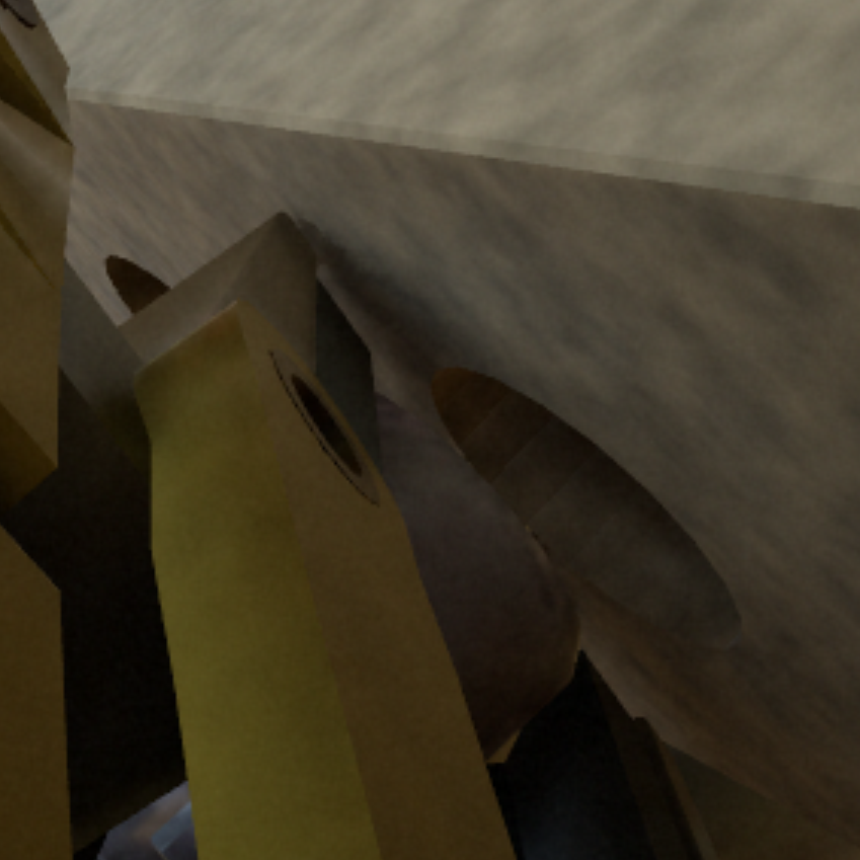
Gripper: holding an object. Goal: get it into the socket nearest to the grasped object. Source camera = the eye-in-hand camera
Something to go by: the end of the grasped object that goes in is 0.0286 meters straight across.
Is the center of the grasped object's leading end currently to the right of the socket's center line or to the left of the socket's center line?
left
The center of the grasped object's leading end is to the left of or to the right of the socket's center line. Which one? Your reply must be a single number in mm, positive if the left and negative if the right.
6
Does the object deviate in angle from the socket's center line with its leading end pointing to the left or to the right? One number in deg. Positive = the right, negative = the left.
4
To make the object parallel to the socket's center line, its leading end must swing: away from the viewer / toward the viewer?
toward
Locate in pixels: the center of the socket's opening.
[580, 509]
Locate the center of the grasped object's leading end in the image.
[451, 519]
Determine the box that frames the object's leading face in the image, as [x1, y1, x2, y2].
[323, 374, 589, 660]
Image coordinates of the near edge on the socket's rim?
[625, 469]
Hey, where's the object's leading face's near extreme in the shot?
[487, 475]
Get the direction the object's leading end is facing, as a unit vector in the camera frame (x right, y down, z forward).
[0.74, -0.65, 0.19]
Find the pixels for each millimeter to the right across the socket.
13.7
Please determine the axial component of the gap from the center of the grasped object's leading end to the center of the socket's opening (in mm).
7 mm
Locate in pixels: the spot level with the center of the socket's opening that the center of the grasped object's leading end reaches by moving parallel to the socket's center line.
[516, 449]
